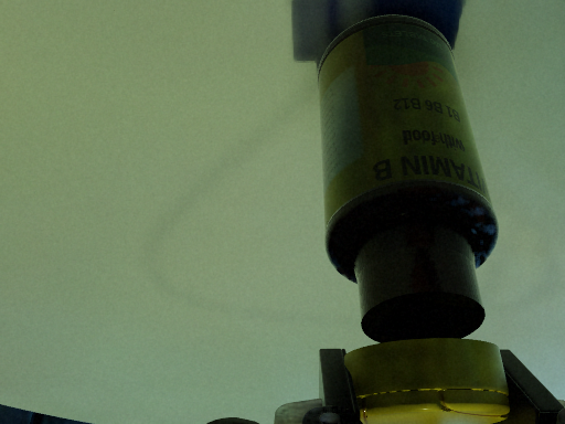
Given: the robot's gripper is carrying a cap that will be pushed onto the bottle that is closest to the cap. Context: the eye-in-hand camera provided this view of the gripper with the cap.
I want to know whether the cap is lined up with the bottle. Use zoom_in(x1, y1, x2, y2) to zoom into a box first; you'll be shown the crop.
zoom_in(300, 174, 550, 424)
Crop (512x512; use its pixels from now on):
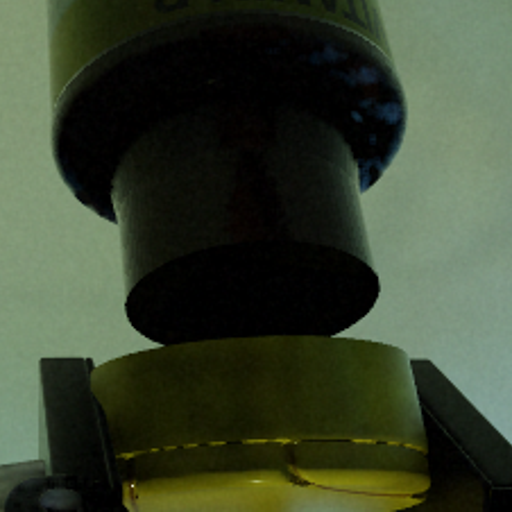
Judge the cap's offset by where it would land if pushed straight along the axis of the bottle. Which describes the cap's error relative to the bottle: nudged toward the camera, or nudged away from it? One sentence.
It's nudged away from the camera.
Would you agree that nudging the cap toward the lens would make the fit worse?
No
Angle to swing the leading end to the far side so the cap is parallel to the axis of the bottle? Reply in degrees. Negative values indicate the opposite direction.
13
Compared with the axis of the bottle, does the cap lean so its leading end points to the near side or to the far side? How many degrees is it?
near side, 13°
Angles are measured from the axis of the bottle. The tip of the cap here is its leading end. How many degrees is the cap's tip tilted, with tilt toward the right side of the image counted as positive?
2°
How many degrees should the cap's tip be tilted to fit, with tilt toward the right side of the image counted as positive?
-2°
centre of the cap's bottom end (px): [245, 370]
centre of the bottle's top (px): [250, 302]
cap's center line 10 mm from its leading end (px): [254, 452]
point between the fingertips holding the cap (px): [229, 425]
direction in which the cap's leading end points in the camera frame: [-0.01, -0.91, 0.42]
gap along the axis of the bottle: 8.0 mm
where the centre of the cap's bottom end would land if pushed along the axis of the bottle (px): [237, 312]
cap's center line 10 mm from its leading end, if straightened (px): [256, 447]
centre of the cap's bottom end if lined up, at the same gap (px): [259, 361]
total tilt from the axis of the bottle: 13°
